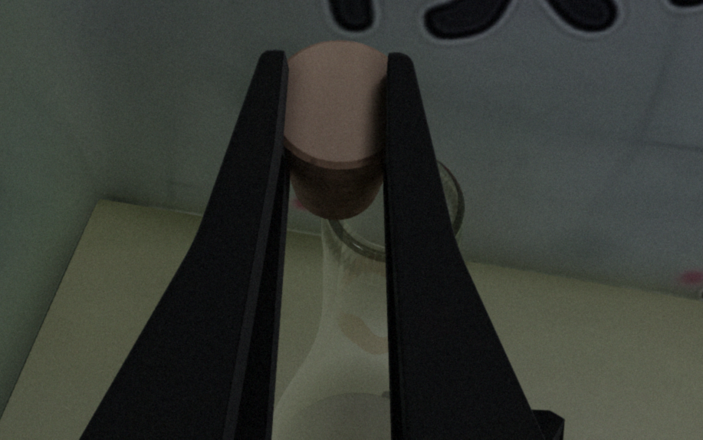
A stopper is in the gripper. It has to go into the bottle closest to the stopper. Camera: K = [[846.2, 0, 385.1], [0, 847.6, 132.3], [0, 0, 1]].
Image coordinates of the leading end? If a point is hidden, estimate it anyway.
(336, 180)

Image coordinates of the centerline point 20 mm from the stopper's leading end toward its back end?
(338, 136)

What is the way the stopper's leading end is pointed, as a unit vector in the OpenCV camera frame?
[-0.07, 0.43, 0.90]

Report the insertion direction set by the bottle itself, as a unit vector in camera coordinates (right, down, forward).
[-0.06, 0.60, 0.80]

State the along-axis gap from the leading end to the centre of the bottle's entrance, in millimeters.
5

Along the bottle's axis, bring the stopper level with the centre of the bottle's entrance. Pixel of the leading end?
(336, 194)

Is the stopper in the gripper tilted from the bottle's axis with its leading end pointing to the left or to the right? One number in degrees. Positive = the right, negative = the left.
-1

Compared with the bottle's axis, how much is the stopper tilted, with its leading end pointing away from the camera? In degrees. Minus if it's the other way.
12

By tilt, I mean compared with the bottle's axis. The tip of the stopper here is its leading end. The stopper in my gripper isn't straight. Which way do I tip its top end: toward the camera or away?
Away from the camera.

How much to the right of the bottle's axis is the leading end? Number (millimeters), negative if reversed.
-12

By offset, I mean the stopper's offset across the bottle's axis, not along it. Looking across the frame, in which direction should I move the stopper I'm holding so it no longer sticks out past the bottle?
To the right.
